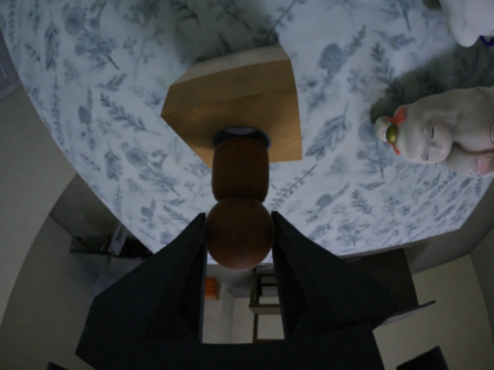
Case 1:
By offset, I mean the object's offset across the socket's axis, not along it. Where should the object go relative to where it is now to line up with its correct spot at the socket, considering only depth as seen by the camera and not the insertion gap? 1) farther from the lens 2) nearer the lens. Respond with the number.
1
